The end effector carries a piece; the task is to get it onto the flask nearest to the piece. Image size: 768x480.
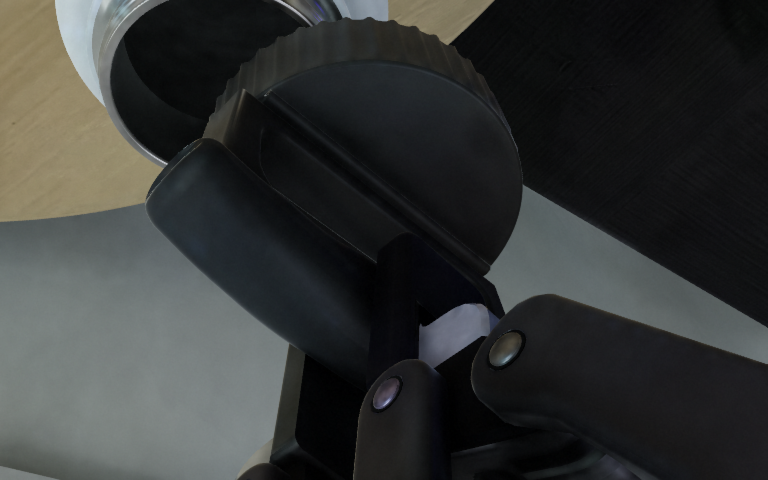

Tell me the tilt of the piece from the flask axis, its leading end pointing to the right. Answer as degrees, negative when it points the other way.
1
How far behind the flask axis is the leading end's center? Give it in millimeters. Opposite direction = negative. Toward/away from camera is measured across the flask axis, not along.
2.8
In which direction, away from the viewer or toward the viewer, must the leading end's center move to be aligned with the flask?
toward
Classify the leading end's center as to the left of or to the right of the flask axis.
right
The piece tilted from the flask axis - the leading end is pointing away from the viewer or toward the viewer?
away
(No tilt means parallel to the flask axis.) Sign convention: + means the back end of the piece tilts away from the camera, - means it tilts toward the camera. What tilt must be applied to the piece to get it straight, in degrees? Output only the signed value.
+6
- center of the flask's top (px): (224, 94)
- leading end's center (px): (356, 158)
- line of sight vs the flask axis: 33°
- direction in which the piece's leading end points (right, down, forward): [-0.10, -0.61, 0.78]
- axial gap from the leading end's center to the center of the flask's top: 23.8 mm
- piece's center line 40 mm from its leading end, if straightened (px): (375, 284)
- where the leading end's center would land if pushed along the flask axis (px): (347, 100)
